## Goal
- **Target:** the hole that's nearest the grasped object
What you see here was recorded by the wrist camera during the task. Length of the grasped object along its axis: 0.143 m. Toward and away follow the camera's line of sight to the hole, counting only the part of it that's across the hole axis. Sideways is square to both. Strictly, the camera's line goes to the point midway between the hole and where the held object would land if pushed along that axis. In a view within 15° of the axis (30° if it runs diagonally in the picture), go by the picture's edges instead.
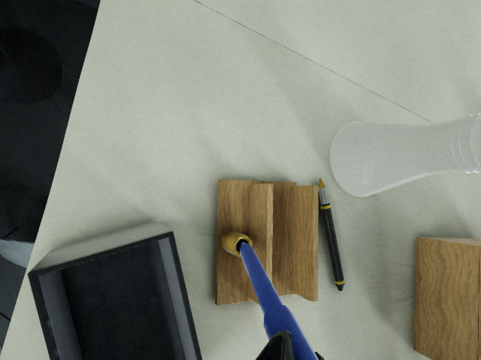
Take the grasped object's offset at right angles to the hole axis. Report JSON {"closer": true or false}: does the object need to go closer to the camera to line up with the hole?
{"closer": false}
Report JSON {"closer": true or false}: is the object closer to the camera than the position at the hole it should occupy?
{"closer": true}
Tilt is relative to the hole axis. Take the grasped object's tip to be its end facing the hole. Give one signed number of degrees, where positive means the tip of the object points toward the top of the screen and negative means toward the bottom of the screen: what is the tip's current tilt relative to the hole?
16
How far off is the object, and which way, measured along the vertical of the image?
2 mm toward the top
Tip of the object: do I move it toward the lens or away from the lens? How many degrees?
Toward the lens, 11°
